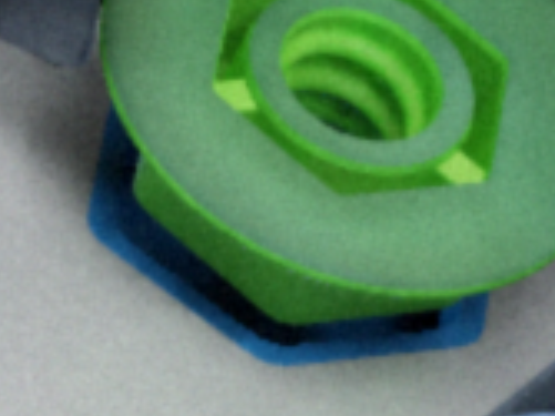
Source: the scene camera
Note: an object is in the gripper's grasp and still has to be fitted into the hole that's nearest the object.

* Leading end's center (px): [308, 182]
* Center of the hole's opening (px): [296, 209]
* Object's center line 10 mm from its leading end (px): [353, 91]
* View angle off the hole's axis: 49 degrees
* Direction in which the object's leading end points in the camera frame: [-0.26, 0.64, 0.72]
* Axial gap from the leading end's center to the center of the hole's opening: 2.9 mm
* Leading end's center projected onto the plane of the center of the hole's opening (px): [297, 211]

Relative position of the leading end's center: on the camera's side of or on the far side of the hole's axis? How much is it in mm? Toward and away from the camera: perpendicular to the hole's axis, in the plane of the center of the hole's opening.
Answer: 0.2 mm to the camera's side

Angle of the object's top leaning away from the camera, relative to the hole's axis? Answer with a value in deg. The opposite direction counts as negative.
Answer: -6

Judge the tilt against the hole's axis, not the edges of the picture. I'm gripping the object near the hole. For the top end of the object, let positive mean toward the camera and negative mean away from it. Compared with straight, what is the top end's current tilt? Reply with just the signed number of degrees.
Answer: 6

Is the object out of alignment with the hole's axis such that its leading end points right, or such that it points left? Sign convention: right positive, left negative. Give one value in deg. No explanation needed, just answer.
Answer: -4

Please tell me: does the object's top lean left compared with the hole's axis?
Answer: No

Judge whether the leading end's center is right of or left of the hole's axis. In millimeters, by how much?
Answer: 0.1 mm right
